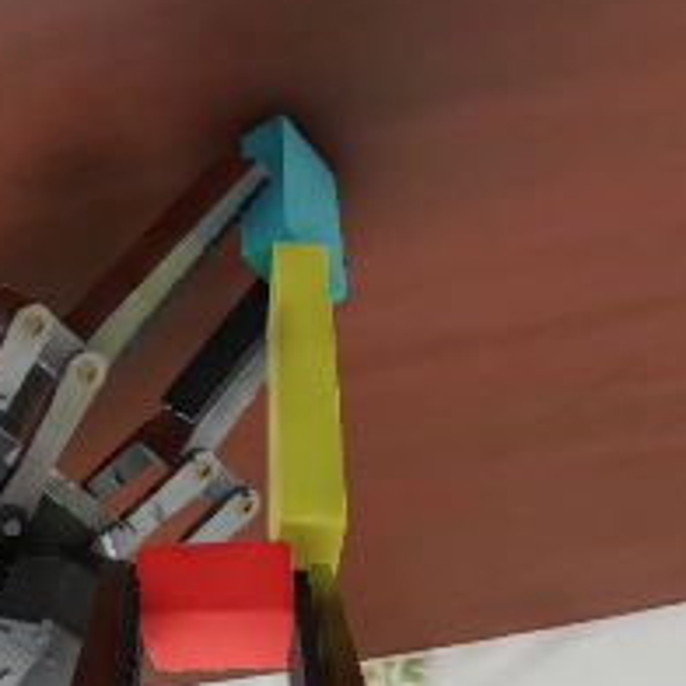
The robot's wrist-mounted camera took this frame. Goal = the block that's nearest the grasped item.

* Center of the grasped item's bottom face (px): (220, 574)
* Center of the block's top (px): (306, 563)
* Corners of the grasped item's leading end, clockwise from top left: (135, 542), (291, 537), (296, 601), (158, 605)
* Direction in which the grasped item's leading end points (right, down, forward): [0.02, -0.86, 0.51]
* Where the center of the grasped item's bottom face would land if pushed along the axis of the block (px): (220, 562)

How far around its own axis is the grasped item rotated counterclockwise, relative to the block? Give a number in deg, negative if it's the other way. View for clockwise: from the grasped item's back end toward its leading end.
7

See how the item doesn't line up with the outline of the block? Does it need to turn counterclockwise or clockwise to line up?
clockwise

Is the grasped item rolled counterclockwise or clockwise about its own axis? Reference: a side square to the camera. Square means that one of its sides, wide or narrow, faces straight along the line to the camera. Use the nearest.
Counterclockwise

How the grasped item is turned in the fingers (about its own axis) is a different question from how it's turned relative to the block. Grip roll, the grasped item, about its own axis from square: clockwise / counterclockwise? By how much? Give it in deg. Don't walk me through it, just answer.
Counterclockwise, 7°

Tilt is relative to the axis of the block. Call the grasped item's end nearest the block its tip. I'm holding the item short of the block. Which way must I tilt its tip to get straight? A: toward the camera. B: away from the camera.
B

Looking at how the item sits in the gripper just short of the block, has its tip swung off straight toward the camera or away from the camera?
Its tip has swung 9° toward the camera.
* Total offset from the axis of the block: 17 mm
